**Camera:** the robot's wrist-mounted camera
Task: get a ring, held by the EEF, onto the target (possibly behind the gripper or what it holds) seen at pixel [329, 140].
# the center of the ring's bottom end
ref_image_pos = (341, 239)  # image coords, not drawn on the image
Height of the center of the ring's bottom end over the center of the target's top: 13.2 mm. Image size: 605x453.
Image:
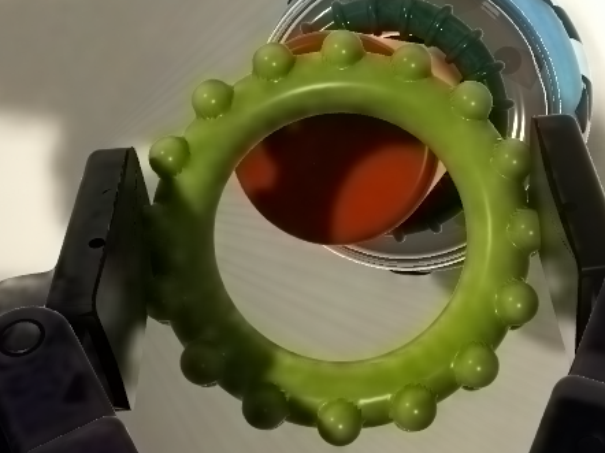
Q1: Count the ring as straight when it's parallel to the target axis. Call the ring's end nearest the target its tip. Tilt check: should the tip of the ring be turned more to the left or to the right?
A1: right

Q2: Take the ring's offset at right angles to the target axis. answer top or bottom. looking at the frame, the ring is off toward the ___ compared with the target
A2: bottom

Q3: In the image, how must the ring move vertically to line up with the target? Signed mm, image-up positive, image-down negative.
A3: +16 mm

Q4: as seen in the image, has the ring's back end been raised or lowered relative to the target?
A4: it's been raised.
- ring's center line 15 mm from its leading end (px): (339, 226)
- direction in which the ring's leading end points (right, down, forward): [0.01, 0.24, 0.97]
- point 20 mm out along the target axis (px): (303, 149)
